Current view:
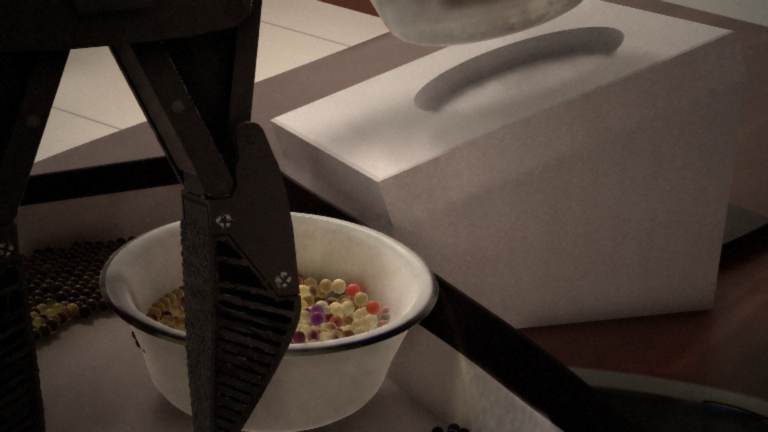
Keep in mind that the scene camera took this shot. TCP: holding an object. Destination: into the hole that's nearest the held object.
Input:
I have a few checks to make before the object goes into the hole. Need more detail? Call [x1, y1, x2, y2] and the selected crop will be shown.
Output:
[348, 0, 768, 420]
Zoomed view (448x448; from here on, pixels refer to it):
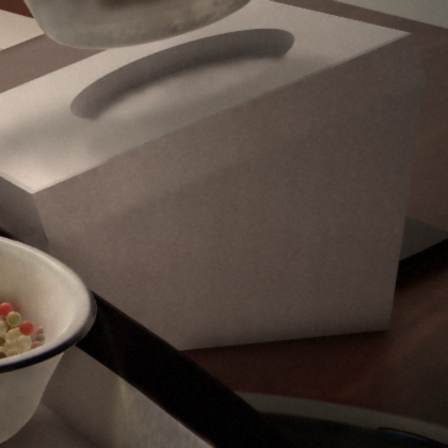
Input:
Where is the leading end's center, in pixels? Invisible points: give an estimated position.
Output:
(160, 28)
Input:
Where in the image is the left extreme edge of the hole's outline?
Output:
(68, 109)
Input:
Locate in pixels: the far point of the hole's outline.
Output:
(172, 46)
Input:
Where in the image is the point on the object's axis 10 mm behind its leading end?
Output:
(154, 1)
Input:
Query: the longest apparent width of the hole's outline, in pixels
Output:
235
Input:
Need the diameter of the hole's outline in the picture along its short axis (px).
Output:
57
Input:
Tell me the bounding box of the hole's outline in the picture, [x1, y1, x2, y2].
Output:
[70, 28, 294, 119]
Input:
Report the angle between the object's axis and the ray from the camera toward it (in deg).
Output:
79
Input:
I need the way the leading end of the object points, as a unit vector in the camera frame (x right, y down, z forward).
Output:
[0.25, 0.93, 0.26]
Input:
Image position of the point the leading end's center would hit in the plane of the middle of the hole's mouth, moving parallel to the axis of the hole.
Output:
(178, 81)
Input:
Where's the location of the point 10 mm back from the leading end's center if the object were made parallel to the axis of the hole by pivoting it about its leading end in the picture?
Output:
(152, 2)
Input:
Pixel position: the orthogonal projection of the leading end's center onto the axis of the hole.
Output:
(163, 19)
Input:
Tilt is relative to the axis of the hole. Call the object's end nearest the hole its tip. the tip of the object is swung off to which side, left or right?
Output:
left
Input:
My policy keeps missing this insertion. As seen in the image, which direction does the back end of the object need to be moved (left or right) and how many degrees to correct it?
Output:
Left, 4 degrees
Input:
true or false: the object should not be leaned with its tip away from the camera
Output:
false
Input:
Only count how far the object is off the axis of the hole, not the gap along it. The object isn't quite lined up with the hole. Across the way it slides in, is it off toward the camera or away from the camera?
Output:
toward
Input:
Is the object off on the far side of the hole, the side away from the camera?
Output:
No
